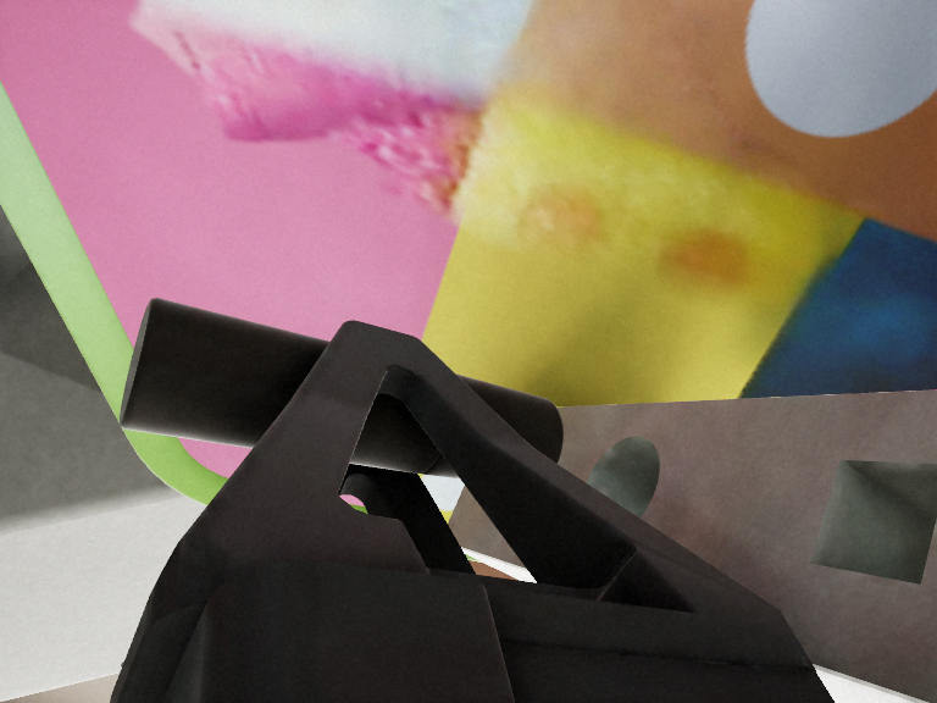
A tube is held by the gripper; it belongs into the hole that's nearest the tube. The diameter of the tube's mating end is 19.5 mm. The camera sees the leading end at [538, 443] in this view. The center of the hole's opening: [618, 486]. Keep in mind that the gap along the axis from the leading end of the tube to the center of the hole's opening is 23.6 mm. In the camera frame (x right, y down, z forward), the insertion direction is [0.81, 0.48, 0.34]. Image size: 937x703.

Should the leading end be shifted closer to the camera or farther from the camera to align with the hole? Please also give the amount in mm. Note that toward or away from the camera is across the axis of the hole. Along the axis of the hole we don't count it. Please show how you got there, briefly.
Leading end at [538, 443], hole at [618, 486]
Gap along the axis ≈ 23.6 mm
Pushed straight in, it lands at [626, 493]
Its miss has a component of 10.0 px closer to the camera
Scale that way ≈ 2.83 px/mm
Offset = 10.0 / 2.83 = 3.5 mm
=> 3.5 mm farther

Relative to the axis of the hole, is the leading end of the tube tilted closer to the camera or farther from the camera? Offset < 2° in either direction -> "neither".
Farther

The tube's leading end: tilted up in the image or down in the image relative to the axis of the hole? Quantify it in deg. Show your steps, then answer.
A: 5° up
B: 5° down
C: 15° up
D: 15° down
Leading end at [538, 443]
50 mm back along its center line: [291, 393]
If it were straight, that would be at [315, 316]
The difference has a component of 77.4 px down in the image
At about 5.88 px/mm, that's 77.4 / 5.88 = 13.2 mm
Its back end leans asin(13.2 / 50) = 15° that way, so its leading end points up in the image
=> C

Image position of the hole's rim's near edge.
[649, 504]

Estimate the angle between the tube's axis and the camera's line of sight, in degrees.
57

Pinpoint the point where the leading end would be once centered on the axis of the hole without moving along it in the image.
[531, 437]
